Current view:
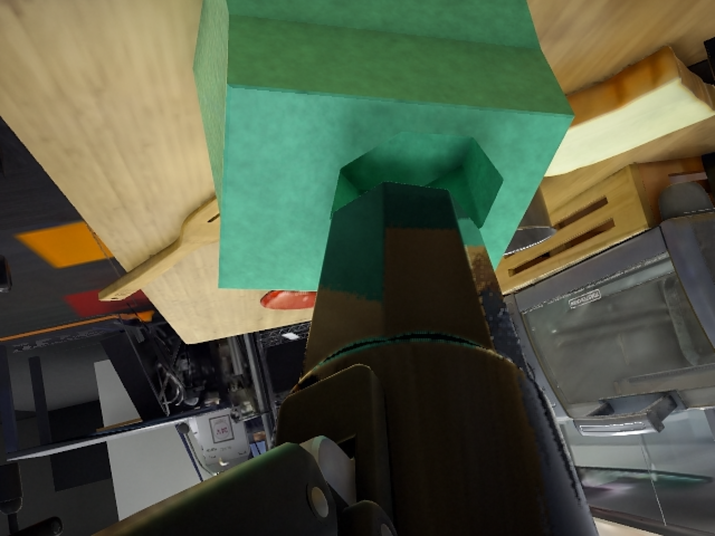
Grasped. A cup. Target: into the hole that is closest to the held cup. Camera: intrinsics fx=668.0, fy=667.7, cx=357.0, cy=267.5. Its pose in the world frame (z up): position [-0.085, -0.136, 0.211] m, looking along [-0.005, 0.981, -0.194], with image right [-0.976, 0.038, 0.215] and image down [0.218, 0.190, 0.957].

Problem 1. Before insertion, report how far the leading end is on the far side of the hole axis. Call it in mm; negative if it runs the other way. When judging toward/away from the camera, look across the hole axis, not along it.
+0.8

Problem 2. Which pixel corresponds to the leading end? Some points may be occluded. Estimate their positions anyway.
(401, 246)

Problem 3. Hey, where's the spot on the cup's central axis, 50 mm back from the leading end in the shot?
(407, 350)

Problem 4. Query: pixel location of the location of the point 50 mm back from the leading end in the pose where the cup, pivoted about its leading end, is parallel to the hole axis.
(426, 369)

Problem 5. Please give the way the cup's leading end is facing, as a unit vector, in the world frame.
[-0.15, 0.64, -0.75]

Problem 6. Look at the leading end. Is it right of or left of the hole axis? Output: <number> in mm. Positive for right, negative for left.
-8.5

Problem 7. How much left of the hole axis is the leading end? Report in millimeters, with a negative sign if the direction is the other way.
+8.5

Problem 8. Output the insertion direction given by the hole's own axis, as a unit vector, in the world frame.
[-0.06, 0.48, -0.88]

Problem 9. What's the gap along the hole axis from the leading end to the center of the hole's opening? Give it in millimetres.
19.6 mm

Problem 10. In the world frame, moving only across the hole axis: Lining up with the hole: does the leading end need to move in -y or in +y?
-y

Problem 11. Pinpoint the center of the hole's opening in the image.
(415, 199)

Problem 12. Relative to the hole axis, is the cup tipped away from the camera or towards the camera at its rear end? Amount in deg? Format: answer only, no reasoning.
towards, 12°

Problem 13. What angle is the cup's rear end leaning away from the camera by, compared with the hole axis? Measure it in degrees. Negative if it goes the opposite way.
-12

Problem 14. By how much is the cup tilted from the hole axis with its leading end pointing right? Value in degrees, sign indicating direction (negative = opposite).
+4

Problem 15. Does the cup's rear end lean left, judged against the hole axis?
yes

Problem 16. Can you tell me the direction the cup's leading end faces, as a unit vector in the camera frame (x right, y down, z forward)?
[0.01, -0.63, 0.78]

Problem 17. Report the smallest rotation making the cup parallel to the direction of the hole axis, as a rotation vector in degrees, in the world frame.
[-12, -5, -2]

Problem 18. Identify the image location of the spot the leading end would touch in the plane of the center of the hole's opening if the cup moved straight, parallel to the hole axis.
(393, 206)

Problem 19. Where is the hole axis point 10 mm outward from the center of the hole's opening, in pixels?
(420, 219)

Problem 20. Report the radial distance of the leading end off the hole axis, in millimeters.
8.5 mm
